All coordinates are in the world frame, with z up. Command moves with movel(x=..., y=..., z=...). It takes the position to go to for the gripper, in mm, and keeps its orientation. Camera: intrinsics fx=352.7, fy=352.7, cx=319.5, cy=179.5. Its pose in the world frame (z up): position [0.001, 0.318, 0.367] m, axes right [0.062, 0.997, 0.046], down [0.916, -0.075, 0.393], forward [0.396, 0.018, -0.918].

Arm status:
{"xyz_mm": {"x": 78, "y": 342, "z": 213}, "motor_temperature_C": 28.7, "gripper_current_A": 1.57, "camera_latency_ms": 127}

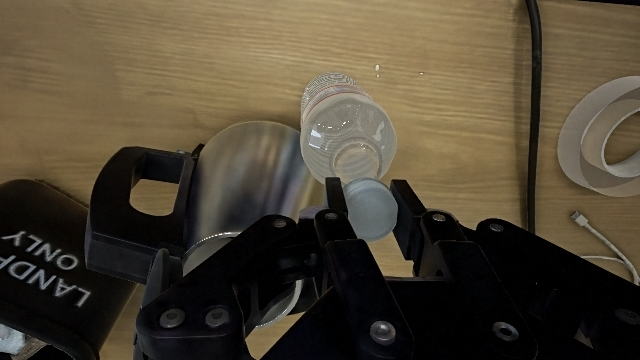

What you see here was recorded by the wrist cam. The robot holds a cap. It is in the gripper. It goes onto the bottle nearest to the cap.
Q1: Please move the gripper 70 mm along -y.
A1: movel(x=78, y=272, z=213)
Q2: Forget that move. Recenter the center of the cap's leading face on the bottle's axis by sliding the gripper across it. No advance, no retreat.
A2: movel(x=71, y=343, z=213)
